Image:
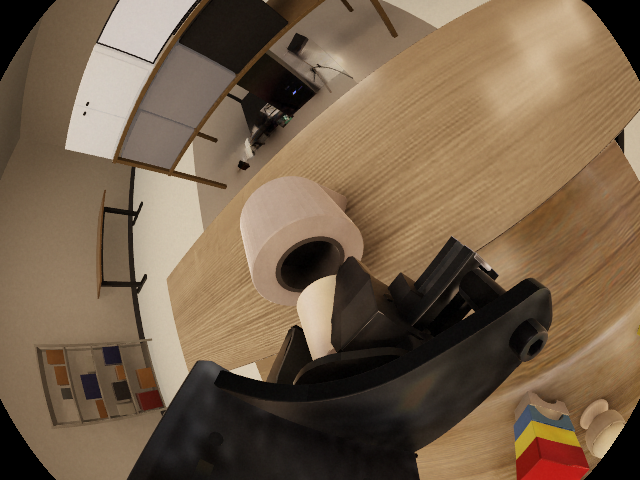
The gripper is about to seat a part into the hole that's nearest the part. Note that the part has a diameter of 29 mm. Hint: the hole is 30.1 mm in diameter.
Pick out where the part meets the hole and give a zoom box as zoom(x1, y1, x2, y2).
zoom(240, 180, 390, 330)
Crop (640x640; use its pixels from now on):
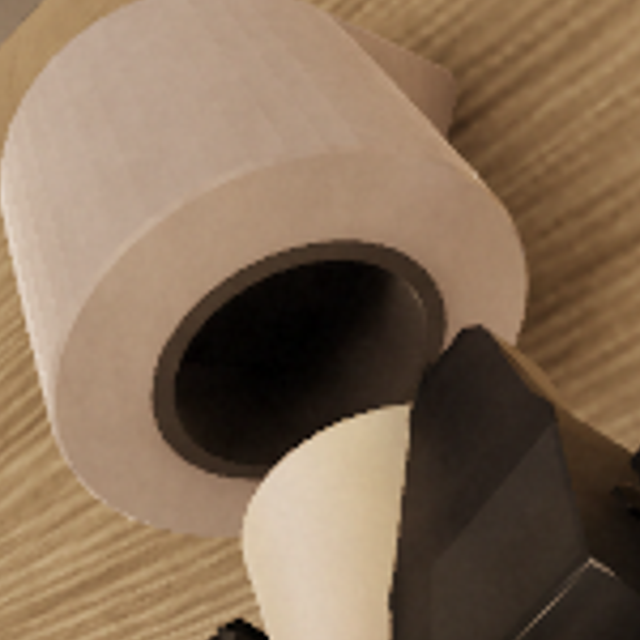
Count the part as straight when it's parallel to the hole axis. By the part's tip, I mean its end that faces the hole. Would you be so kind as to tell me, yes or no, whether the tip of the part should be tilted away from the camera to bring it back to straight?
No
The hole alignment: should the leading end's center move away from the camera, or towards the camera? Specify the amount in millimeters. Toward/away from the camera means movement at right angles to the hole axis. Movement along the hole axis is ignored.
Towards, 2.4 mm
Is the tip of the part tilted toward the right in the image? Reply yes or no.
yes
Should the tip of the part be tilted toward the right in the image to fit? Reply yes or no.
no
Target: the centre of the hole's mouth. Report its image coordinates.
(304, 370)
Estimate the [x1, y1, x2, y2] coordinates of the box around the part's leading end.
[240, 400, 513, 605]
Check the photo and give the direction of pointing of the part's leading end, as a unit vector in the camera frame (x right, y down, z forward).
[-0.28, -0.52, 0.81]
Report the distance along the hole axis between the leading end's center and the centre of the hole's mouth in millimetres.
19.9 mm
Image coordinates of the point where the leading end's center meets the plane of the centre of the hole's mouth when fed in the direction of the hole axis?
(311, 383)
